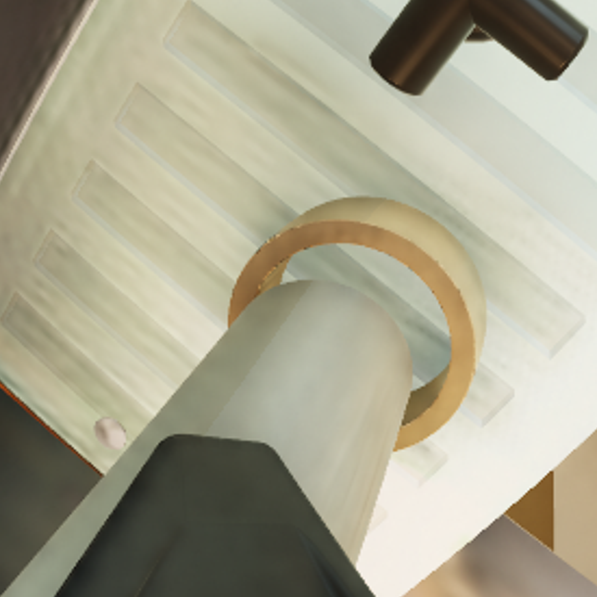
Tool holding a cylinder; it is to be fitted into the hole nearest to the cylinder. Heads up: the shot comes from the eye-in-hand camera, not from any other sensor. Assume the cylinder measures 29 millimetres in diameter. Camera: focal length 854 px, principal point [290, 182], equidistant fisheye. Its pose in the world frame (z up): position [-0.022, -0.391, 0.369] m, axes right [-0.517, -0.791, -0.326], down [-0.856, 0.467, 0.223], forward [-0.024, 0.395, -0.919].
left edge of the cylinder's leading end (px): [229, 356]
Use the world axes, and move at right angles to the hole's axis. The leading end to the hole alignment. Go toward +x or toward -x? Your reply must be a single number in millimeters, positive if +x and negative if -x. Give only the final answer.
0.3
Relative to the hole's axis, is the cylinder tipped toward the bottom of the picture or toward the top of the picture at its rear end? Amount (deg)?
down, 1°
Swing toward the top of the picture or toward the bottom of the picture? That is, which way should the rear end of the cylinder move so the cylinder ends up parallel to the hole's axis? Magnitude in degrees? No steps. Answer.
up, 1°
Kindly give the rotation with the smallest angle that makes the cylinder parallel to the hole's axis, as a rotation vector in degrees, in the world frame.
[-3, 3, 0]
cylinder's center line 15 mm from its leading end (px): [293, 413]
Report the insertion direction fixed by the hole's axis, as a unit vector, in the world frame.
[0.00, 0.00, -1.00]
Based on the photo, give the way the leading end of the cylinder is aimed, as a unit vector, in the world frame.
[0.05, 0.05, -1.00]
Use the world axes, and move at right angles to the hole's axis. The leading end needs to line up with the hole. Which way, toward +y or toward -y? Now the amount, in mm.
-y, 4.1 mm
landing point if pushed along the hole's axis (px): [326, 356]
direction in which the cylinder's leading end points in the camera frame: [0.26, -0.24, 0.93]
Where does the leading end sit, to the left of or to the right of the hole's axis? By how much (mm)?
left, 3.2 mm
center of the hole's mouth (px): [346, 344]
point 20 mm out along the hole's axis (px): [307, 402]
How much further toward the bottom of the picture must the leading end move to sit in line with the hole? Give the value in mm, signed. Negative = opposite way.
-2.5
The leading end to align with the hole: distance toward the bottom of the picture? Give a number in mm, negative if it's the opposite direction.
-2.5
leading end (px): [319, 366]
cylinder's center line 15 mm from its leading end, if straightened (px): [287, 411]
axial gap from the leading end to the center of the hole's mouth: 4.0 mm
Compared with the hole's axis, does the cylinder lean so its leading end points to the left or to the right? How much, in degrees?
left, 4°
